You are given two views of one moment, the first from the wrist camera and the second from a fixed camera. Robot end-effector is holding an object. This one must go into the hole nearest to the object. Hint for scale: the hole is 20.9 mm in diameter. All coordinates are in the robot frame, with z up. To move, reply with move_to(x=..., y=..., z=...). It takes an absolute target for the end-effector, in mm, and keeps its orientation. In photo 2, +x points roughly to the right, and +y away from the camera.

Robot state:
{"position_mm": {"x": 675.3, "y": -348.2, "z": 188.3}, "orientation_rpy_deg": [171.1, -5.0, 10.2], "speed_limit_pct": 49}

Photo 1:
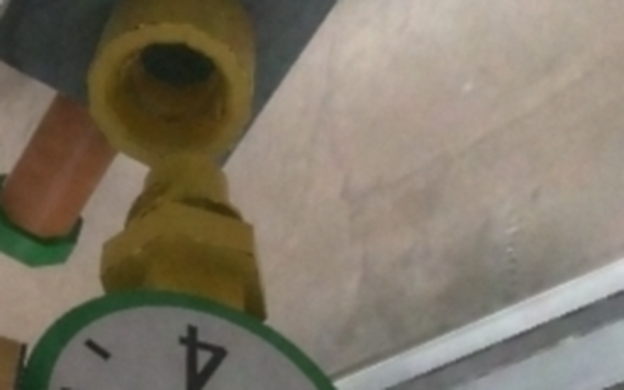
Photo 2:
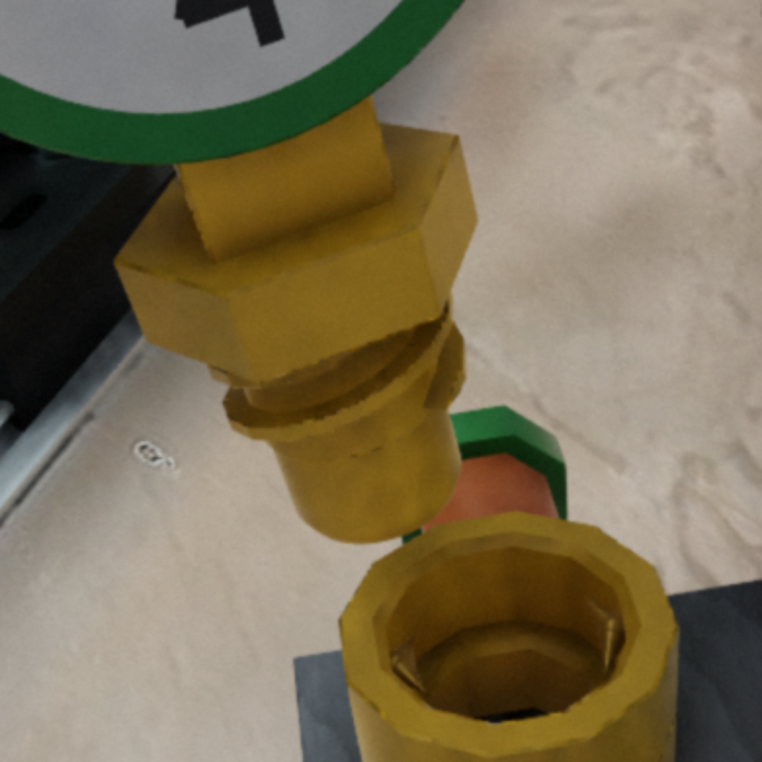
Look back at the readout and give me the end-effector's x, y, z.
{"x": 675.3, "y": -348.2, "z": 188.3}
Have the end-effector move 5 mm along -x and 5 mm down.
move_to(x=670.3, y=-348.2, z=183.3)
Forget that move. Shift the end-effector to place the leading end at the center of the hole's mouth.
move_to(x=684.0, y=-355.8, z=178.1)
